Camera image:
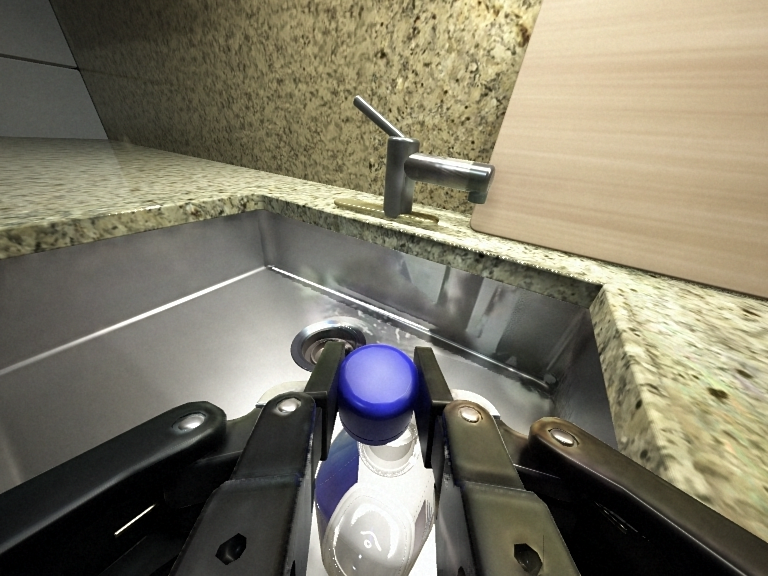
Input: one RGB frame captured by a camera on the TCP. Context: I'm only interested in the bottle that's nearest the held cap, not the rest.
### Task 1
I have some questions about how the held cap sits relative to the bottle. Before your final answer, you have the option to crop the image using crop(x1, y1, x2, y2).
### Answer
crop(280, 340, 450, 510)
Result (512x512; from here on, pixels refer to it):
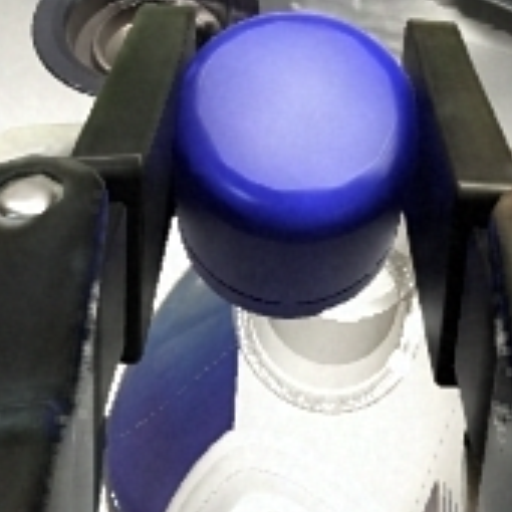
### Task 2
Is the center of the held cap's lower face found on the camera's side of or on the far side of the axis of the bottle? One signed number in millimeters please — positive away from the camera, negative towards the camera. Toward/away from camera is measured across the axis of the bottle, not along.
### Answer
-4.6
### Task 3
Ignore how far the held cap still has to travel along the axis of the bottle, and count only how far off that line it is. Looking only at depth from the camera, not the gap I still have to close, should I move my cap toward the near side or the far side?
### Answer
Toward the far side.
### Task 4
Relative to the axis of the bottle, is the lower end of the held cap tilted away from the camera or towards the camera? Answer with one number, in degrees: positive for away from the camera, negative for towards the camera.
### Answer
4
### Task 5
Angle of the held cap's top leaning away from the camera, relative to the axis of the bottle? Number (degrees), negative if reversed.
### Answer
-4
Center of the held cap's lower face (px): x=288, y=198
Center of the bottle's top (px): x=341, y=227
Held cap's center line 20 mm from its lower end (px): x=296, y=108
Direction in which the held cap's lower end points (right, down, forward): [-0.07, 0.81, 0.58]
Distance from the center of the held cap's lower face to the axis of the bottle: 9.2 mm
